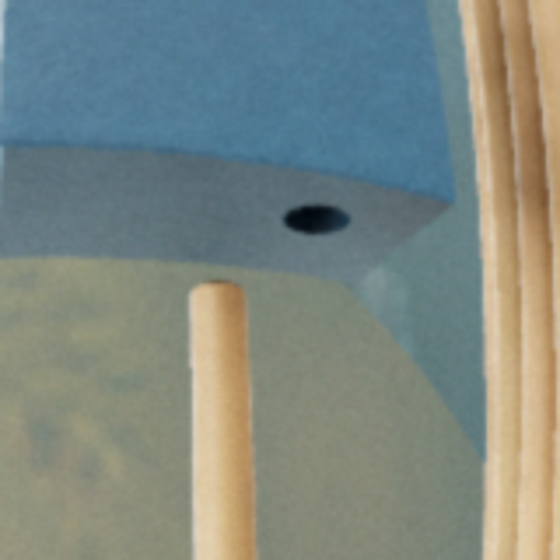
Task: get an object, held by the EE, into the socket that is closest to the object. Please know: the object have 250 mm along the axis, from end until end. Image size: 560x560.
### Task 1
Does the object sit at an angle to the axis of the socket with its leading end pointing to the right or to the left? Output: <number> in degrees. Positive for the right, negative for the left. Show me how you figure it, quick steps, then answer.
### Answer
Leading end at (218, 287)
20 mm back along its center line: (223, 473)
If it were straight, that would be at (224, 473)
The difference has a component of 0.5 px to the left
At about 10.73 px/mm, that's 0.5 / 10.73 = 0.0 mm
Its back end leans asin(0.0 / 20) = 0° that way
Answer: 0
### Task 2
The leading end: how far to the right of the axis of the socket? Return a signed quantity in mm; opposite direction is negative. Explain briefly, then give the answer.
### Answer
Leading end at (218, 287), socket at (316, 219)
Gap along the axis ≈ 8.3 mm
Pushed straight in, it lands at (215, 219)
Its miss has a component of 101.1 px to the left
Scale that way ≈ 10.31 px/mm
Offset = 101.1 / 10.31 = 9.8 mm
Answer: -9.8
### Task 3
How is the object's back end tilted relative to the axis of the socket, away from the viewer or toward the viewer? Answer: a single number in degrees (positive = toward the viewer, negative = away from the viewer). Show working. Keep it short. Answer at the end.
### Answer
Leading end at (218, 287)
20 mm back along its center line: (223, 473)
If it were straight, that would be at (224, 473)
The difference has a component of 0.2 px away from the viewer
At about 2.25 px/mm, that's 0.2 / 2.25 = 0.1 mm
Its back end leans asin(0.1 / 20) = 0° that way
Answer: 0
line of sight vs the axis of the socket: 61 deg
